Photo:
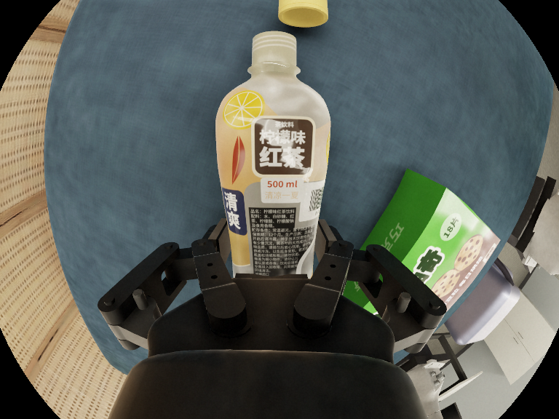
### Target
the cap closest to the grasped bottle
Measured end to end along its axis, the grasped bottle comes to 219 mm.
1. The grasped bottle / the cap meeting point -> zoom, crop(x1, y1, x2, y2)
crop(130, 0, 400, 270)
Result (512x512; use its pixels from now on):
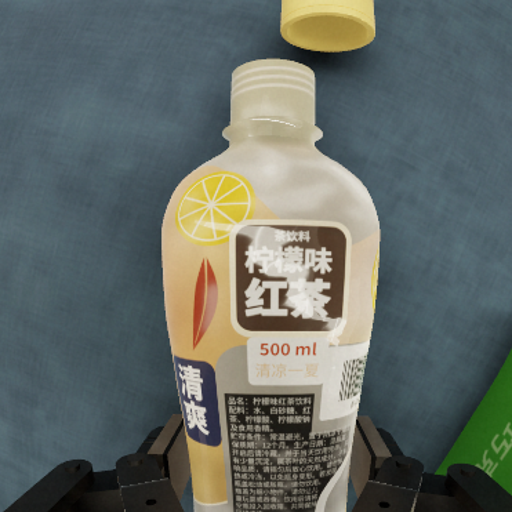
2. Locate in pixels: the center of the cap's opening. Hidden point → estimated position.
[328, 33]
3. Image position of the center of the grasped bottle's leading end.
[273, 76]
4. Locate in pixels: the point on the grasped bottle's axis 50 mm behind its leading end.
[271, 223]
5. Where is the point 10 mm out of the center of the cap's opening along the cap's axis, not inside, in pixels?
[328, 57]
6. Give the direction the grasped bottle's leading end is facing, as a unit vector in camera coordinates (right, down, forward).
[0.01, -0.94, -0.34]
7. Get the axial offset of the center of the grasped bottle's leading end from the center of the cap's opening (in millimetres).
19.3 mm
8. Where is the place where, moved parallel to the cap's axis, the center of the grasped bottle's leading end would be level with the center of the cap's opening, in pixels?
[274, 28]
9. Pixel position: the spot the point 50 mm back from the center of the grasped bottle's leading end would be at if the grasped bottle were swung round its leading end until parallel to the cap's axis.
[271, 224]
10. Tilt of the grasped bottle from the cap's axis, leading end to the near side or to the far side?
far side
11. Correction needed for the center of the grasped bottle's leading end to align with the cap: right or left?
right
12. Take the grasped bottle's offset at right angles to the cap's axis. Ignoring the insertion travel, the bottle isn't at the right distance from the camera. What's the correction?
Move it farther from the camera.
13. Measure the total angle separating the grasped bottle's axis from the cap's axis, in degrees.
4 deg
